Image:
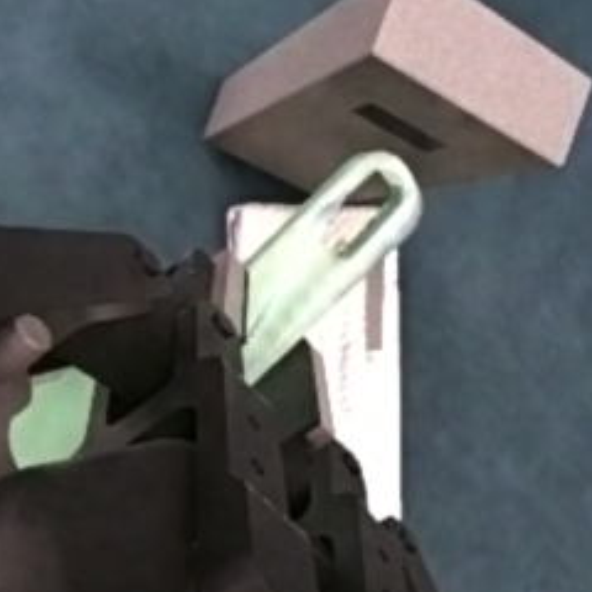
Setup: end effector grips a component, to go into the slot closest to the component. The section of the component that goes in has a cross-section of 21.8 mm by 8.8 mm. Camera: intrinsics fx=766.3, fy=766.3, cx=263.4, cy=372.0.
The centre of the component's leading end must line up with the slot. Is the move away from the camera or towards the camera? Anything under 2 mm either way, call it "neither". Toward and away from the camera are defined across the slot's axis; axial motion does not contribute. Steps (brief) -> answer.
Leading end at [403, 172], slot at [399, 128]
Gap along the axis ≈ 9.4 mm
Pushed straight in, it lands at [417, 135]
Its miss has a component of 0.9 px away from the camera
Scale that way ≈ 1.59 px/mm
Offset = 0.9 / 1.59 = 0.6 mm
Answer: neither
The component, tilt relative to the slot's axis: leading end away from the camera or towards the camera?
Away
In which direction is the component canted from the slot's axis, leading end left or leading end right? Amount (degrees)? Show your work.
Leading end at [403, 172]
30 mm back along its center line: [312, 259]
If it were straight, that would be at [360, 291]
The difference has a component of 55.7 px left
At about 4.25 px/mm, that's 55.7 / 4.25 = 13.1 mm
Its tail end leans asin(13.1 / 30) = 26° that way, so its leading end points right
Answer: 26 degrees right
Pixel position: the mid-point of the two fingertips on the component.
[241, 339]
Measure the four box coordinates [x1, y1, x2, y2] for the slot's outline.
[350, 102, 449, 152]
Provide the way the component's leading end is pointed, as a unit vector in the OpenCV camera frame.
[0.72, -0.69, 0.05]
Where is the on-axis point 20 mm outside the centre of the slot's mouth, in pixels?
[371, 207]
